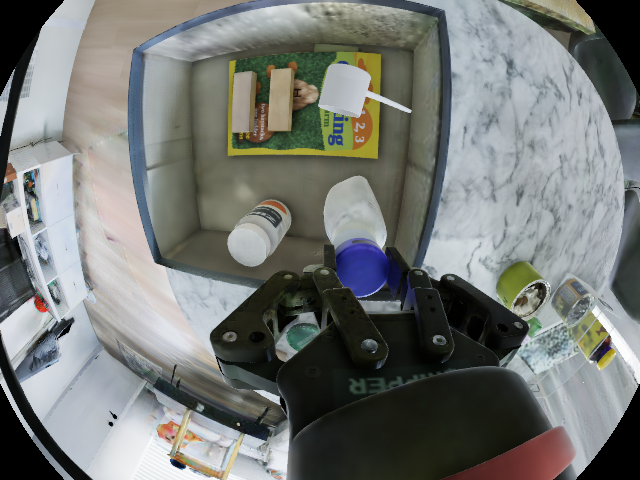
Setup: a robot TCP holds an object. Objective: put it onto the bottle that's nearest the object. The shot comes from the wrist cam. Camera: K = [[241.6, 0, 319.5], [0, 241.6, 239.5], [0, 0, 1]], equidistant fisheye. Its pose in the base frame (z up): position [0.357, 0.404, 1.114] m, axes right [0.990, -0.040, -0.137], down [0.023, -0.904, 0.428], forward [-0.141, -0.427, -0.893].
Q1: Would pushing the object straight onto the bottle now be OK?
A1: No. Tilt the object's back end 8 degrees to the left and 6 degrees away from the viewer, pivoting on its leading end. Shift the object 2.3 mm to the left and 2.1 mm toward the viewer. Then guide it straight on.
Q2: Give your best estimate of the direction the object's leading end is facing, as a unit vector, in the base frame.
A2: [-0.13, -0.11, -0.98]
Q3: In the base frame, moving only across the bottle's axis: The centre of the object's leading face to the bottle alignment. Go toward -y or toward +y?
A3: +y
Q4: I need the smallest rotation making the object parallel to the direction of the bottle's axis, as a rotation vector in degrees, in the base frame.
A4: [7, -8, 0]
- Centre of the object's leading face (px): (357, 263)
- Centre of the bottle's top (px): (354, 249)
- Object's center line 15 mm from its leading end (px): (360, 272)
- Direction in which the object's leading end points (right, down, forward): [0.01, -0.32, 0.95]
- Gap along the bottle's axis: 16.3 mm
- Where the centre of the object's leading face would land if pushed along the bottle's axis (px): (357, 252)
